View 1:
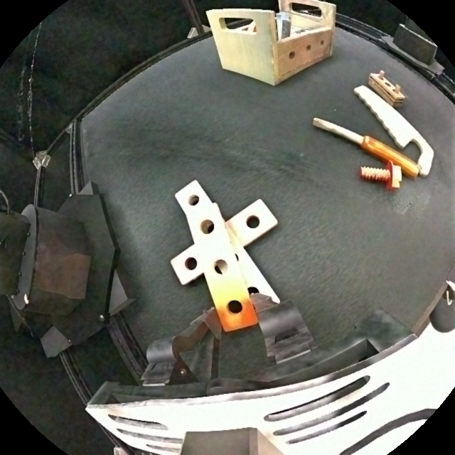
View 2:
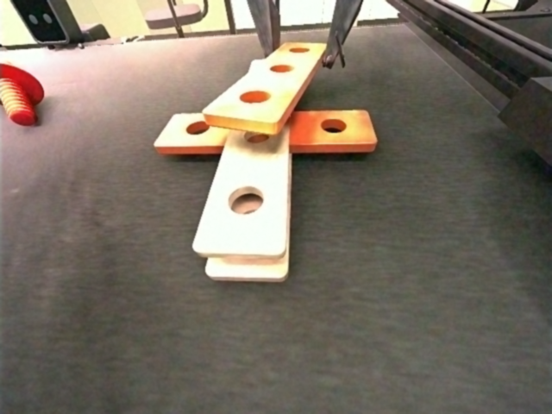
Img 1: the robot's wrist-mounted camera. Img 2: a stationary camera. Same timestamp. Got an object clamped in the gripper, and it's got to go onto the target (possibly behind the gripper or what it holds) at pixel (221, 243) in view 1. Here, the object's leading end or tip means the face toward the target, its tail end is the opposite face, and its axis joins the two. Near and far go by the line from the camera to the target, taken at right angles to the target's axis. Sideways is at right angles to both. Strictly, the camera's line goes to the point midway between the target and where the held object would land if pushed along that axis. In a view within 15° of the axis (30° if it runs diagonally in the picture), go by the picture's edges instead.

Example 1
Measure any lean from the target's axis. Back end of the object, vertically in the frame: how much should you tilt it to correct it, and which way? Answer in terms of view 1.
3°, up
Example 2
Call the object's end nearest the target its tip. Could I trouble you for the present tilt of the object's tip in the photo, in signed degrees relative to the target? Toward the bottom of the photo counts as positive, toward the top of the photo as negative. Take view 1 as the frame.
-3°
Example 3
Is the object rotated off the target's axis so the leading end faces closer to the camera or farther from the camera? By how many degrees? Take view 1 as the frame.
3° farther
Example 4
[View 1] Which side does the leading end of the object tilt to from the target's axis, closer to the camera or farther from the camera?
farther
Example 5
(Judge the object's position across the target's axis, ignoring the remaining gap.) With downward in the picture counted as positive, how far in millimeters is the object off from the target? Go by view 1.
+18.8 mm
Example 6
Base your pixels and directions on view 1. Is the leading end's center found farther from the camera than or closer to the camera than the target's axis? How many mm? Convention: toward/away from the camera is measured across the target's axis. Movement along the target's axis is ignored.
12.4 mm closer
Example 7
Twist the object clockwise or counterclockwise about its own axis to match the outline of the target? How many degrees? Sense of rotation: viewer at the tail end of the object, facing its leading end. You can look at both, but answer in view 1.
15° counterclockwise
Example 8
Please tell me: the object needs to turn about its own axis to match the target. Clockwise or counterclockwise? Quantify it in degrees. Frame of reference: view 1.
15° counterclockwise
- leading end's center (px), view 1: (221, 267)
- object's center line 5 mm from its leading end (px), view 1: (220, 267)
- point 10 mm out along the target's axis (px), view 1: (218, 241)
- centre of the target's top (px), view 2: (261, 114)
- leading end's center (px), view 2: (283, 79)
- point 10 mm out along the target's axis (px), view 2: (259, 94)
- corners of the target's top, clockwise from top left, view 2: (251, 59), (292, 57), (286, 256), (188, 253)
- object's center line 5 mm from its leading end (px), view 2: (282, 68)
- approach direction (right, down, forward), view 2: [0.07, 0.58, 0.81]
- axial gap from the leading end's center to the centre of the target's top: 7.8 mm
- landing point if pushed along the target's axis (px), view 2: (283, 94)
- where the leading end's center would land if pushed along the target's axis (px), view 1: (223, 267)
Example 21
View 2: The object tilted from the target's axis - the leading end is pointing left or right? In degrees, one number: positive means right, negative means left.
-2
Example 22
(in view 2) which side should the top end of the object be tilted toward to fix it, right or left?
left
